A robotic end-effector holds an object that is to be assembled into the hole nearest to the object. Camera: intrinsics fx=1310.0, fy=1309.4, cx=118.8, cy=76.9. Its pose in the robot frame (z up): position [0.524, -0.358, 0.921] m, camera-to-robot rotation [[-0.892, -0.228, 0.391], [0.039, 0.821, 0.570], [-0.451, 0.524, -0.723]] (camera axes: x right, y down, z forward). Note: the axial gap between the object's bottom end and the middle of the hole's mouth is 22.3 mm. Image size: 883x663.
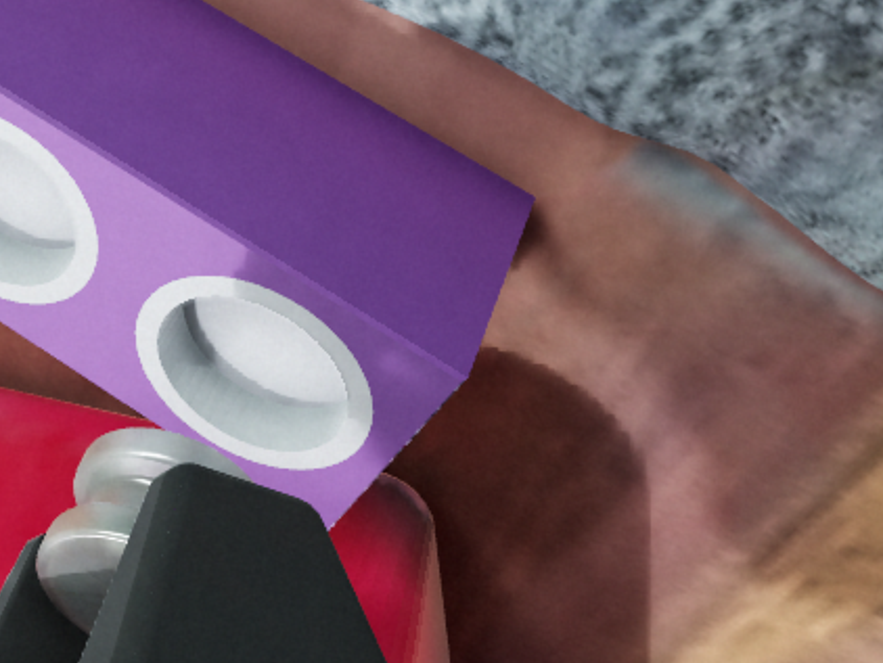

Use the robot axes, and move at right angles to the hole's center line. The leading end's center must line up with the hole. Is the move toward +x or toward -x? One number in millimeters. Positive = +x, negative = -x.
2

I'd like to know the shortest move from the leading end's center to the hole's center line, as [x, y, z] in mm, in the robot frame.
[2.3, 8.9, 0.0]

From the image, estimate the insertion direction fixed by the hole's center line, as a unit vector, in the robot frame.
[0.00, 0.00, -1.00]

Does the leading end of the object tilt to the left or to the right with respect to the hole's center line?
left

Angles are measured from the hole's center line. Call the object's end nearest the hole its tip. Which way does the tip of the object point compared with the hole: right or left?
Left

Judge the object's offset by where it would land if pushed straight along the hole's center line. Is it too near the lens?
Yes

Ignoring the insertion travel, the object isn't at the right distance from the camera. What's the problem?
It's too close to the camera.
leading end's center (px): (176, 493)
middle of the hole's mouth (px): (249, 376)
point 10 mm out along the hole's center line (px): (210, 447)
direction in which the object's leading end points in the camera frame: [0.36, -0.57, 0.74]
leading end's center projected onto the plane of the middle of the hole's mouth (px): (273, 320)
